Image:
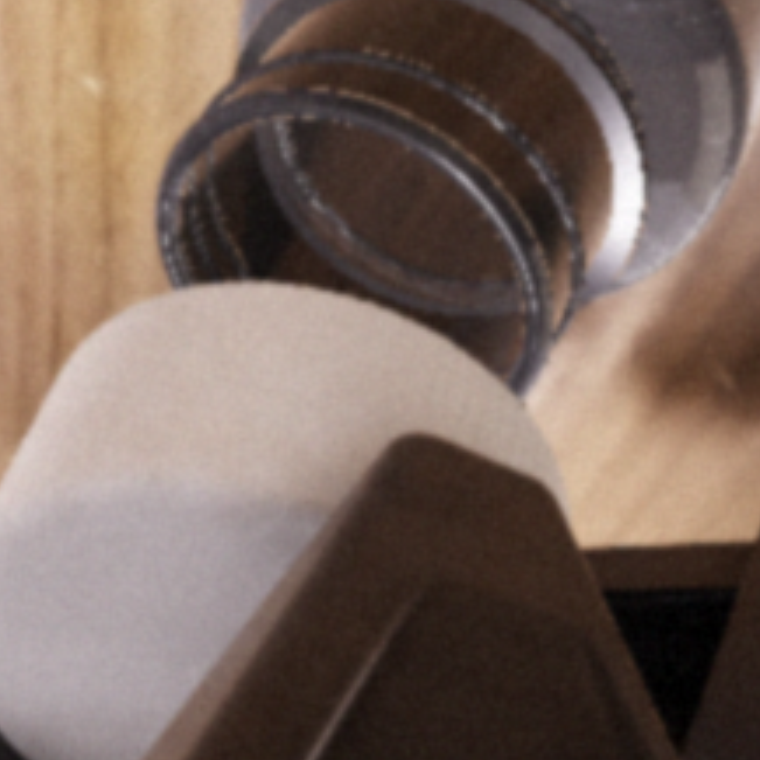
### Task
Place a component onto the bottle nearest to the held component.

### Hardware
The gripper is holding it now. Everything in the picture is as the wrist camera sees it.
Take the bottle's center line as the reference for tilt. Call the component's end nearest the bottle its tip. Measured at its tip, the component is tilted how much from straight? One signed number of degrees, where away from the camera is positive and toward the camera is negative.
+8°

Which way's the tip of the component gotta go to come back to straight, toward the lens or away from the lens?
Toward

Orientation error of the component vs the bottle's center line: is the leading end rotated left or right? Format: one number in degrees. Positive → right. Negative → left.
-10

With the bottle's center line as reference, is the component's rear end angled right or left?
right

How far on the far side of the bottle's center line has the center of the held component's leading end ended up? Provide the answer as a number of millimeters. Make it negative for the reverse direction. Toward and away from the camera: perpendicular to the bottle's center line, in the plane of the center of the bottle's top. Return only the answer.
2

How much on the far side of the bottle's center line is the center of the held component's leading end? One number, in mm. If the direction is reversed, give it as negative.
2

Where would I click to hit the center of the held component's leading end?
(296, 496)

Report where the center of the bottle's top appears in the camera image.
(337, 284)

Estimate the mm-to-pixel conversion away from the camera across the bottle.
9.2

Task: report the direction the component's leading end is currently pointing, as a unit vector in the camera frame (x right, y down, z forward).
[0.30, -0.60, 0.74]

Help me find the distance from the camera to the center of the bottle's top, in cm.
11.7 cm

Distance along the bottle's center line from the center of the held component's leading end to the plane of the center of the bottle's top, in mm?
18 mm

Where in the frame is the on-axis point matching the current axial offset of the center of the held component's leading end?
(231, 433)

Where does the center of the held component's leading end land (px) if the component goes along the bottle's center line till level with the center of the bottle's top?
(395, 342)
